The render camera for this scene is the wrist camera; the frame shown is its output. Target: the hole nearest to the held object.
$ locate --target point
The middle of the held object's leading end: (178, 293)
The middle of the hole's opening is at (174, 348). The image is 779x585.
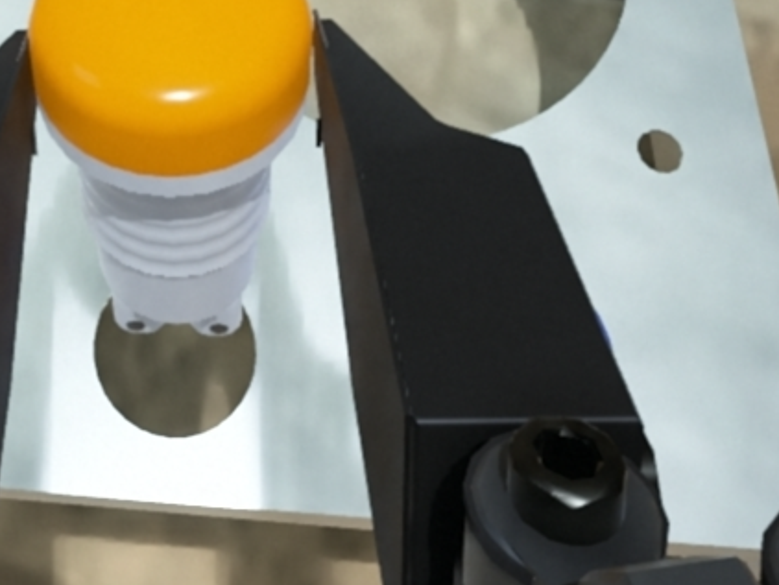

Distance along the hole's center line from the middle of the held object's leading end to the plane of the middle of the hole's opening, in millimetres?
Can't tell exactly from nearly end-on: roughly 10 to 30 mm. A side view would help.

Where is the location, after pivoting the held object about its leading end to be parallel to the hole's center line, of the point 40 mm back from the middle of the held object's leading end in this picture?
(177, 176)

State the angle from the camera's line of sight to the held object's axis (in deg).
31 degrees

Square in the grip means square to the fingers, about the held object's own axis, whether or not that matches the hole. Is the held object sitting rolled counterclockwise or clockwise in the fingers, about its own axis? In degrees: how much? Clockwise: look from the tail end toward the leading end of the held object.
clockwise, 3 degrees

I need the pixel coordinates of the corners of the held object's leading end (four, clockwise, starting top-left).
(122, 247), (237, 251), (239, 342), (116, 338)

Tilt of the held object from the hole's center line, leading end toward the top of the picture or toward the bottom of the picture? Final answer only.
down

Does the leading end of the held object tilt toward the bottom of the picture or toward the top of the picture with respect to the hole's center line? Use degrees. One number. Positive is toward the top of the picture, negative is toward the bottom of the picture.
-17

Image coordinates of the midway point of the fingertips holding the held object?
(169, 32)

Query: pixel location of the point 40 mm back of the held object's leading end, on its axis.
(170, 64)

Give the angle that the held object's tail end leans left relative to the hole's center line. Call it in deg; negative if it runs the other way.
0

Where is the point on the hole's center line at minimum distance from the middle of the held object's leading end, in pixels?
(172, 295)

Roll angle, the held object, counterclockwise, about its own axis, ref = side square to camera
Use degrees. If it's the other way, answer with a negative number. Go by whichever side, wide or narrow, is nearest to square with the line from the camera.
-3

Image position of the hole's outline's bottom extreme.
(177, 440)

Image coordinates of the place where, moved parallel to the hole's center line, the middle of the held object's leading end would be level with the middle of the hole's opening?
(179, 346)
